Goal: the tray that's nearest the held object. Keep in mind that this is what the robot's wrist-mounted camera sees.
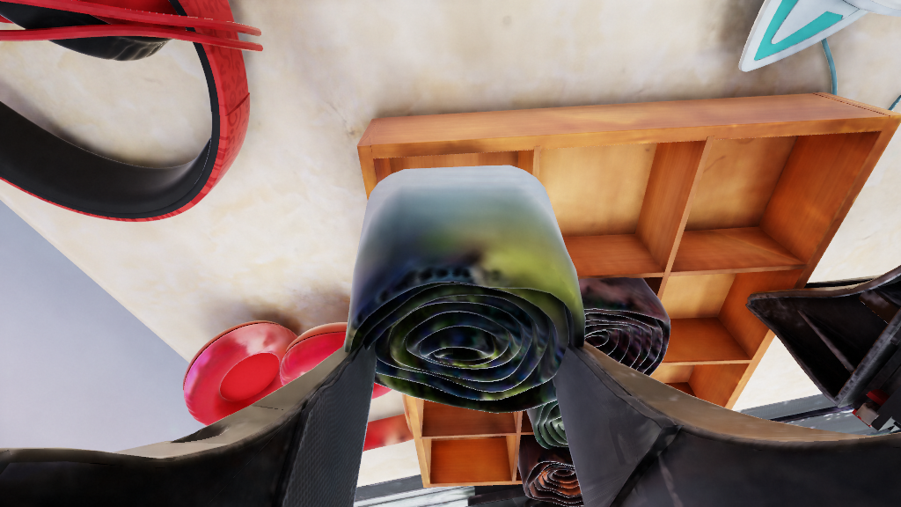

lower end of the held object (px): (458,240)
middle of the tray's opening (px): (457,224)
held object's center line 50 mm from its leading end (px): (460,332)
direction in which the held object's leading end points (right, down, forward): [0.00, -0.69, 0.72]
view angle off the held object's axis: 42 degrees
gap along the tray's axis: 37.4 mm
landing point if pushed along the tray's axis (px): (456,203)
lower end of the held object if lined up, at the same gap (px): (458,264)

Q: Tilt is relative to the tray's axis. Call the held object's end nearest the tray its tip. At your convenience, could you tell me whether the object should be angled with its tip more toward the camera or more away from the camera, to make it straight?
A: Away

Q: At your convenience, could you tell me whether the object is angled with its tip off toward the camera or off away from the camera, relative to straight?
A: Toward

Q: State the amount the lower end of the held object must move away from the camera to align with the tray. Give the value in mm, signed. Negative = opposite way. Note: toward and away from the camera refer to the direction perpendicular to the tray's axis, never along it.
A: +13.3

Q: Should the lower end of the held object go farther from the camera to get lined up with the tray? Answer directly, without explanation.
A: yes
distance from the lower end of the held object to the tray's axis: 13.3 mm
